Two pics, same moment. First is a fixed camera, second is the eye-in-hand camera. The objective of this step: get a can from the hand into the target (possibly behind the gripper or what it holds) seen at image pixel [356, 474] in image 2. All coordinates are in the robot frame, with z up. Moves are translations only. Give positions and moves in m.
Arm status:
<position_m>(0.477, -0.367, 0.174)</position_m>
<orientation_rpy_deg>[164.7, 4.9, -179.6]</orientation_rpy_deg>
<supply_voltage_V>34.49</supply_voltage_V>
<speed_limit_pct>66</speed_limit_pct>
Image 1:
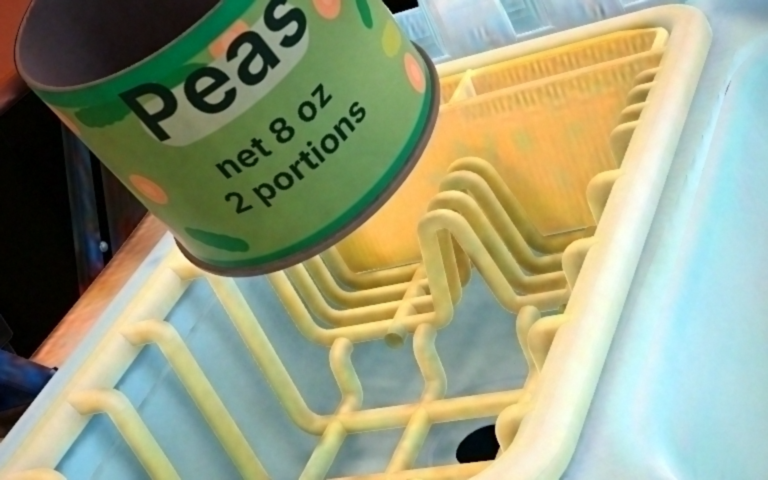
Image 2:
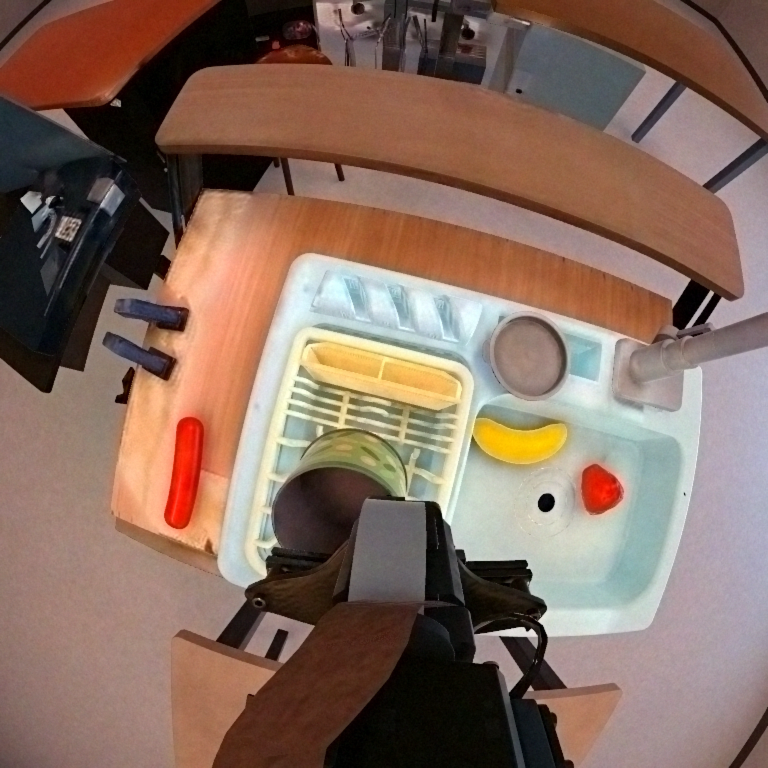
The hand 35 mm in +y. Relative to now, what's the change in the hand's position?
(0.000, 0.035, 0.000)
